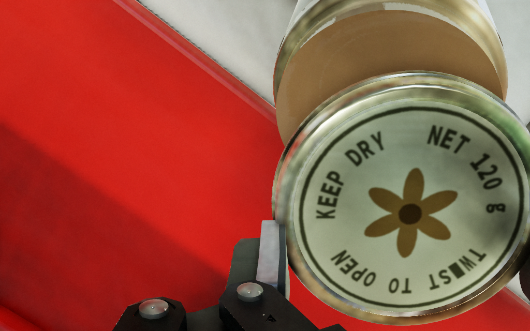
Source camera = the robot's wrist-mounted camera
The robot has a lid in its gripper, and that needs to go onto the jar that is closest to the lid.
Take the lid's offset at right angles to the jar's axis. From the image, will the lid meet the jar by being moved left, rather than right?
Yes
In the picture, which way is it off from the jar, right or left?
right
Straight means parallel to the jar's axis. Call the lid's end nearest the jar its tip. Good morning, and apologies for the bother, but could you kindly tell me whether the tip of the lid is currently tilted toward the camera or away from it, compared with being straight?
Away
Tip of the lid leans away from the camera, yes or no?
Yes
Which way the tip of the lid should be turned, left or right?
It should be turned to the right.
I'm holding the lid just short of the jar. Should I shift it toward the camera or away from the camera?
I should shift it toward the camera.
